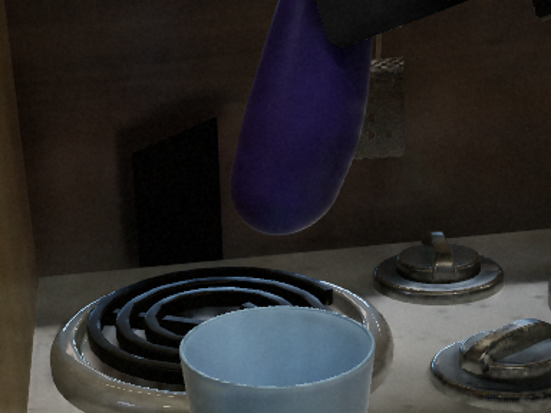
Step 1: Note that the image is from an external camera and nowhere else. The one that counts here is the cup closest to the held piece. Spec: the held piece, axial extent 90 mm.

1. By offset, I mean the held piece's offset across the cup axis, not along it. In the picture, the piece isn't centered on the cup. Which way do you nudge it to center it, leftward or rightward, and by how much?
Rightward, 1 mm
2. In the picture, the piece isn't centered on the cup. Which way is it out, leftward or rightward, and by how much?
Leftward, 1 mm
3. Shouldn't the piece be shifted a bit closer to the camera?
Yes
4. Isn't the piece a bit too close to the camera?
No
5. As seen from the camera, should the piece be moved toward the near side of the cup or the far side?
near
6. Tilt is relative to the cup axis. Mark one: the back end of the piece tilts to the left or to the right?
right
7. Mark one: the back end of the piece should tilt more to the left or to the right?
left
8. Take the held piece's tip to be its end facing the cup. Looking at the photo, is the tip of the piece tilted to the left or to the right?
To the left.
